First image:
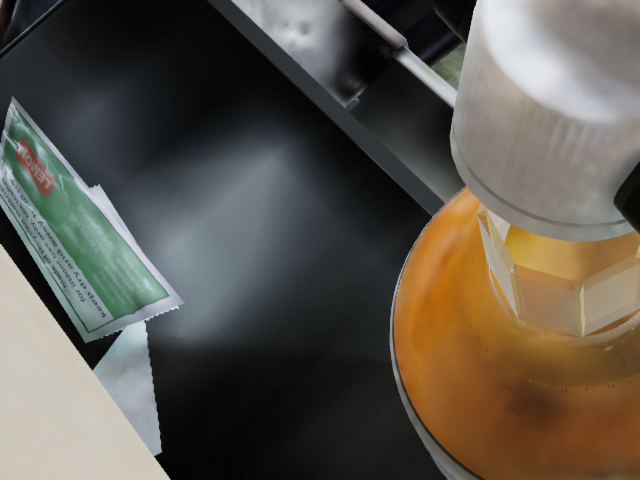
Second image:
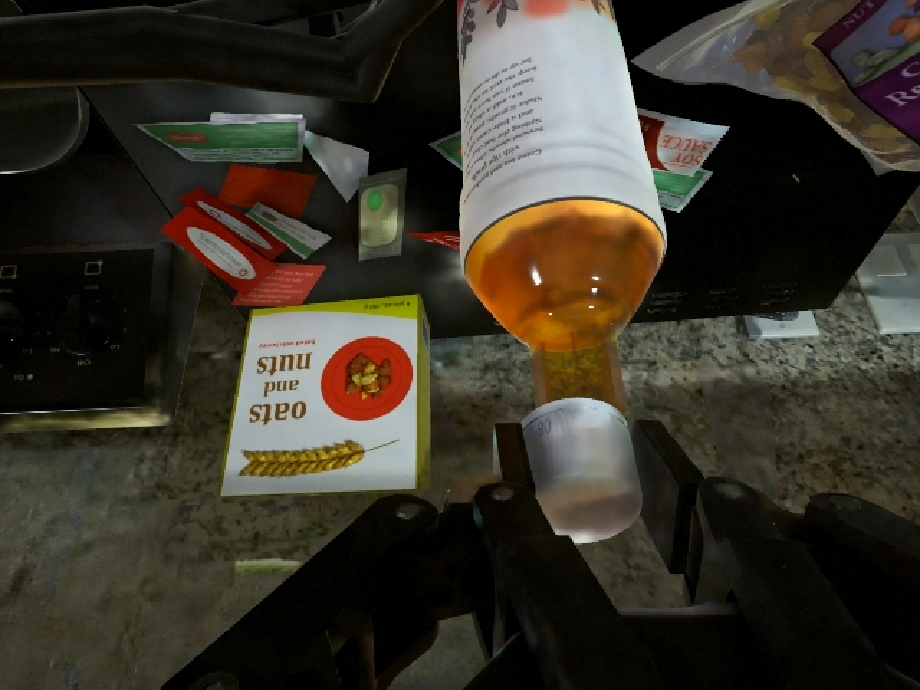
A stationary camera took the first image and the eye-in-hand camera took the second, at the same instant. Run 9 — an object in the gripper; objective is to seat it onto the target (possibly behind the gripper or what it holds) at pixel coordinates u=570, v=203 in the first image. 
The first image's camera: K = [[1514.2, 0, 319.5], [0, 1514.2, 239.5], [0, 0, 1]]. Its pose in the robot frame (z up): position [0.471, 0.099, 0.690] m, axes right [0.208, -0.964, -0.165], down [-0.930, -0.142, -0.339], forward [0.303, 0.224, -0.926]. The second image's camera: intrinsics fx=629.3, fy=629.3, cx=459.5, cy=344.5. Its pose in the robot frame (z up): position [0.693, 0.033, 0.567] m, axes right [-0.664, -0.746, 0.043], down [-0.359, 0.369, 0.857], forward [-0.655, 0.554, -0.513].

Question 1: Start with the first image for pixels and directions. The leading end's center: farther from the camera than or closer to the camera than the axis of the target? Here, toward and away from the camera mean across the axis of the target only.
farther
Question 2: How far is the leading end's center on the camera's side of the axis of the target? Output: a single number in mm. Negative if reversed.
-5
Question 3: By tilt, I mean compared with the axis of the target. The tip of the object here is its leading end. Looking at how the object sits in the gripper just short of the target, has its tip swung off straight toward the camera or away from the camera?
Its tip has swung 14° toward the camera.
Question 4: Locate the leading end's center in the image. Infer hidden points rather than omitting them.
[563, 148]
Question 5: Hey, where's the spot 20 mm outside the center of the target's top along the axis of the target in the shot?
[568, 146]
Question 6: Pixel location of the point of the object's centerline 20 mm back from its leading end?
[595, 50]
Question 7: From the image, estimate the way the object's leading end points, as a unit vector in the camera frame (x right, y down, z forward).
[-0.06, 0.56, 0.83]
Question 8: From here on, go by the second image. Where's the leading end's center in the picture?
[571, 436]
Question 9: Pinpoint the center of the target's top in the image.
[582, 415]
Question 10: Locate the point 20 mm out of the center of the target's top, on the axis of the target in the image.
[592, 484]
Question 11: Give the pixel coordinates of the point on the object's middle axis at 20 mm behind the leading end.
[580, 497]
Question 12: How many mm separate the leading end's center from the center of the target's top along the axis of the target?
7 mm
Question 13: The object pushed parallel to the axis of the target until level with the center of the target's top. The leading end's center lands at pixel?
[567, 412]
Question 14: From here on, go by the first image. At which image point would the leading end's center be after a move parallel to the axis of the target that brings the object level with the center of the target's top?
[564, 169]
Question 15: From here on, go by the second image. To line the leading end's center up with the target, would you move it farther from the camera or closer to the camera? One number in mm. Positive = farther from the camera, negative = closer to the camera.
4
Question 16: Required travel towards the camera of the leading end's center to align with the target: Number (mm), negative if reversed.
-4
